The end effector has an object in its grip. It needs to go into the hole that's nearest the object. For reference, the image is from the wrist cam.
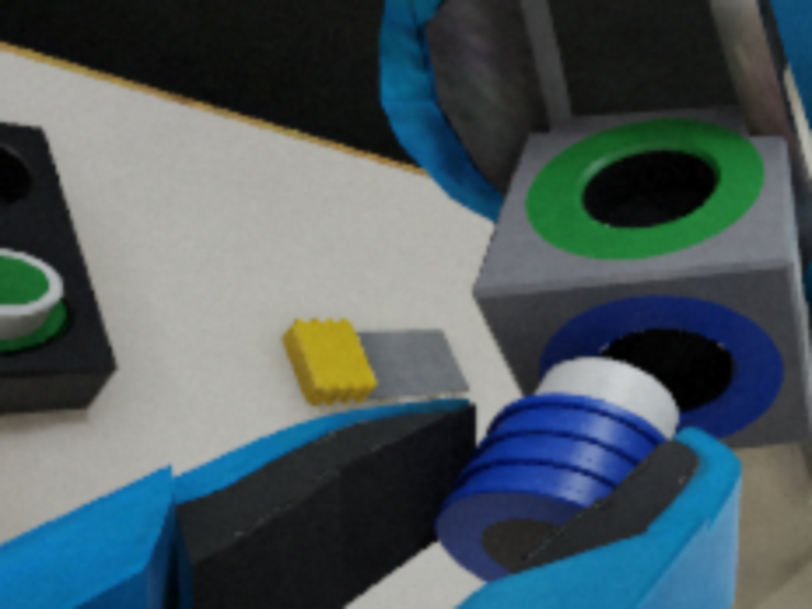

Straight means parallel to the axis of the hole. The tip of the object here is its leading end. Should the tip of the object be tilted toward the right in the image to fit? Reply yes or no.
no
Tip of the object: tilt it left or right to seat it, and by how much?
Left by 13°
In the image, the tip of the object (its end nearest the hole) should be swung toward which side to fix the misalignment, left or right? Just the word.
left
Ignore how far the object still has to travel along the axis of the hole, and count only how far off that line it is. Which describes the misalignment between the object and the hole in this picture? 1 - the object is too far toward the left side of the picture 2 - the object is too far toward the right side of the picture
1
